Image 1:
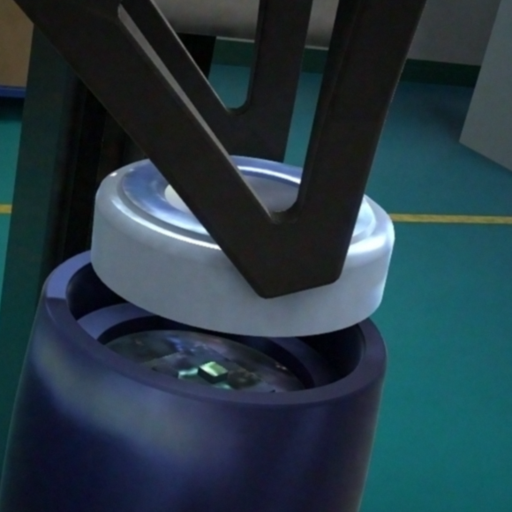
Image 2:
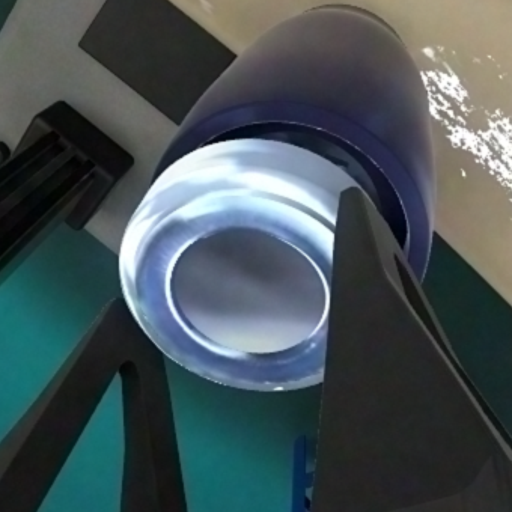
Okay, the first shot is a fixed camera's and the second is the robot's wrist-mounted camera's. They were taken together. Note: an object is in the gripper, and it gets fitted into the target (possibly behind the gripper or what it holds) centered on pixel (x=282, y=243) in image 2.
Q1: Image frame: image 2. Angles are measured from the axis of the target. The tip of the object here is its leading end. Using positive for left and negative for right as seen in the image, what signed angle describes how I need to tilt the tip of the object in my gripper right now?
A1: -3.1°

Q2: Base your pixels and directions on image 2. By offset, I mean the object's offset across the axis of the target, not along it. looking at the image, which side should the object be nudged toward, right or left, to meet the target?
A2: right

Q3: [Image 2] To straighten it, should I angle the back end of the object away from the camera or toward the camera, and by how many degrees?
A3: Toward the camera, 2.1 degrees

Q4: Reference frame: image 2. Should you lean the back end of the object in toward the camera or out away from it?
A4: toward
